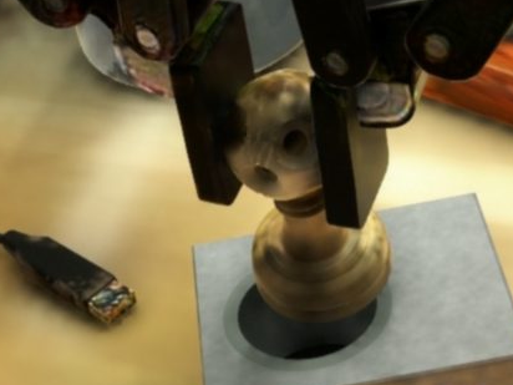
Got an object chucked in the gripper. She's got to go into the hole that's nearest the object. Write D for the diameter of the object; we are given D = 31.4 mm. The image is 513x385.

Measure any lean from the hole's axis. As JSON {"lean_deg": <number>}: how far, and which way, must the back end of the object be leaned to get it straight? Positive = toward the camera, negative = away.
{"lean_deg": -12.2}

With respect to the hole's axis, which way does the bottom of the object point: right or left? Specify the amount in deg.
3.2° right

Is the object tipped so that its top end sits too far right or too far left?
left

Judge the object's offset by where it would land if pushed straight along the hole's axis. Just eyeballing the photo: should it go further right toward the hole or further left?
It should go further left.

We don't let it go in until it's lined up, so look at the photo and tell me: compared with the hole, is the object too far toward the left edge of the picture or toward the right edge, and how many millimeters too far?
Toward the right edge, 5.5 mm

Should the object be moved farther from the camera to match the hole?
No

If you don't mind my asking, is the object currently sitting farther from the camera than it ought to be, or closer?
farther
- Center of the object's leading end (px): (323, 265)
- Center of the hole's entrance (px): (307, 308)
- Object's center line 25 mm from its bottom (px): (304, 197)
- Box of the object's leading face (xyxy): [255, 209, 392, 324]
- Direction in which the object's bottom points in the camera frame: [0.20, 0.58, 0.79]
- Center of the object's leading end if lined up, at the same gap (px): (301, 280)
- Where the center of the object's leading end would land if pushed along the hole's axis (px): (328, 292)
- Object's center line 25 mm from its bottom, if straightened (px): (307, 178)
